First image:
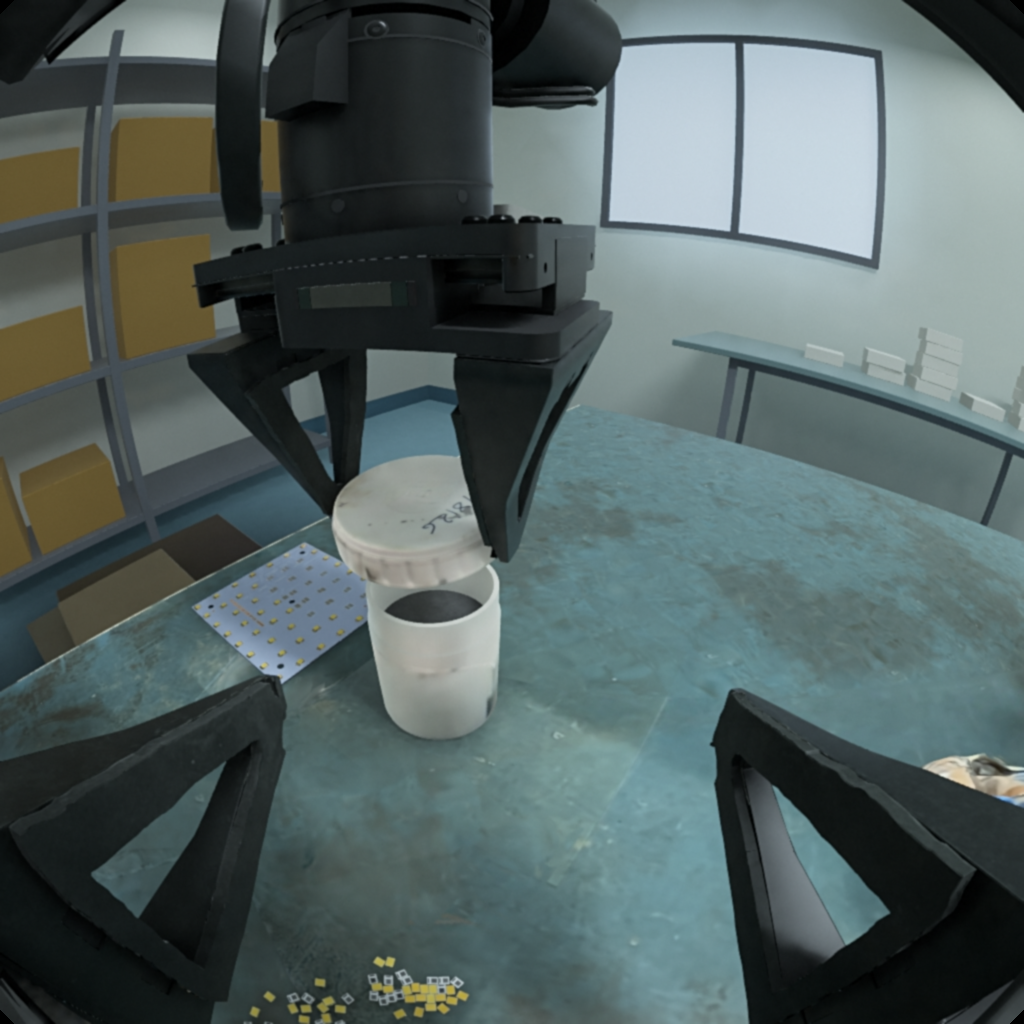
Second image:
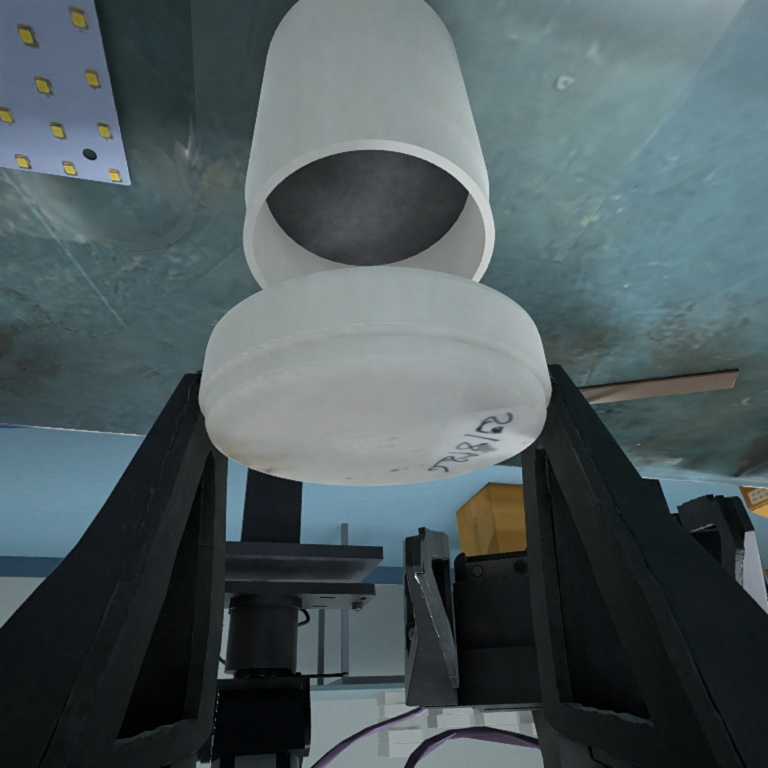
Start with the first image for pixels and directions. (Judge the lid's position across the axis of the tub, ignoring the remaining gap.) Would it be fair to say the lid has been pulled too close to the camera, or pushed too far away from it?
pulled

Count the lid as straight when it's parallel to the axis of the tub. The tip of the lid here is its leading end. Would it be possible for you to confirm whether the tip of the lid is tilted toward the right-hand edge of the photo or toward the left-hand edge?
It is tilted toward the right-hand edge.

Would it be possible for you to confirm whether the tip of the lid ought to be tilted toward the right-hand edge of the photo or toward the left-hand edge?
It ought to be tilted toward the left-hand edge.

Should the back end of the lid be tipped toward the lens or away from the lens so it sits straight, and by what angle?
Away from the lens, 5.6°

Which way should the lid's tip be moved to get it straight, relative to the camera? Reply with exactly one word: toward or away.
toward

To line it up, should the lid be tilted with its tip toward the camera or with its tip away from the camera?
Tilt it 5.6° with its tip toward the camera.

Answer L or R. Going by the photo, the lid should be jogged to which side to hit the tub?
R

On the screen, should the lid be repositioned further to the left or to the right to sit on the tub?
It should be repositioned further to the right.
